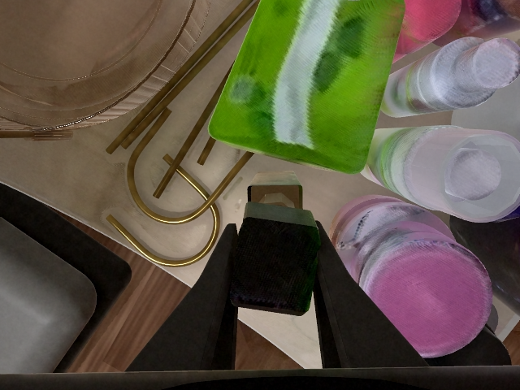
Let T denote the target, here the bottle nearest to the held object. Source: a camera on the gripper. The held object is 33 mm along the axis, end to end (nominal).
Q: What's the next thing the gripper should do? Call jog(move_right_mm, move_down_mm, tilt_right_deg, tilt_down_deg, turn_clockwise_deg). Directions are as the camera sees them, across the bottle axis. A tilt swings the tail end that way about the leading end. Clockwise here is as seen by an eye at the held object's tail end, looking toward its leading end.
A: jog(0.2, 0.3, -1, 1, 0)
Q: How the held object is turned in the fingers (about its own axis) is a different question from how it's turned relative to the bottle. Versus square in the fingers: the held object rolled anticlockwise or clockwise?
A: Clockwise
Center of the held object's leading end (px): [273, 242]
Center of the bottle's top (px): [274, 224]
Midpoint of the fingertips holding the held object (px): [273, 231]
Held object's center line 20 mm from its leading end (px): [274, 257]
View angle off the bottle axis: 13.4°
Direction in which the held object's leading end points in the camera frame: [0.03, -0.15, 0.99]
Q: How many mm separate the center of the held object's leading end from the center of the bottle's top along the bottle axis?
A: Can't tell exactly from nearly end-on: roughly 29 to 50 mm. A look from the side would help.
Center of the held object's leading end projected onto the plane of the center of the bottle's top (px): [274, 223]
